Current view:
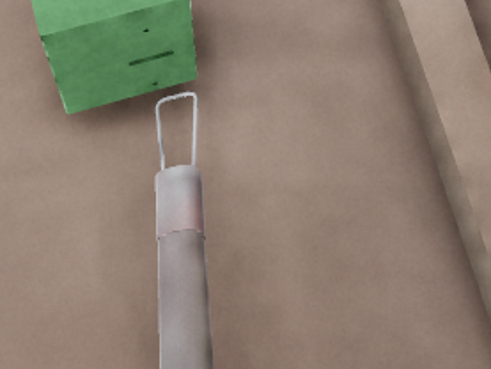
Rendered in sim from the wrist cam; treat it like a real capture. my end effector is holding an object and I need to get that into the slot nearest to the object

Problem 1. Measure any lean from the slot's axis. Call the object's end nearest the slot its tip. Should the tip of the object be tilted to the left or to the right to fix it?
The tip should be tilted to the left.

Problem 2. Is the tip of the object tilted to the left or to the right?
The tip is tilted to the right.

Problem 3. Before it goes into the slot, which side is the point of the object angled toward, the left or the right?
It's angled toward the right.

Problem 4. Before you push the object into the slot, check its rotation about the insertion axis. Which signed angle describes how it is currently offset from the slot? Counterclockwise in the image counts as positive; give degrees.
+14°

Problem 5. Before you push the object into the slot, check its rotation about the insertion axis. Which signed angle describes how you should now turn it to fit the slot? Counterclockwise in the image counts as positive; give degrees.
-14°

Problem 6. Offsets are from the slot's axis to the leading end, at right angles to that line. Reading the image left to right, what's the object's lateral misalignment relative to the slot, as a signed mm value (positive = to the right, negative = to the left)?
+3.5 mm

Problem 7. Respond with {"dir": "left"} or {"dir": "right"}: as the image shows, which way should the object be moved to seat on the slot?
{"dir": "left"}

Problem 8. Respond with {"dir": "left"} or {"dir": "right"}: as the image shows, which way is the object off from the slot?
{"dir": "right"}

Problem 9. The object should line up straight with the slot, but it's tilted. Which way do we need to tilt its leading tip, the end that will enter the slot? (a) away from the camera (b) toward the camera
b
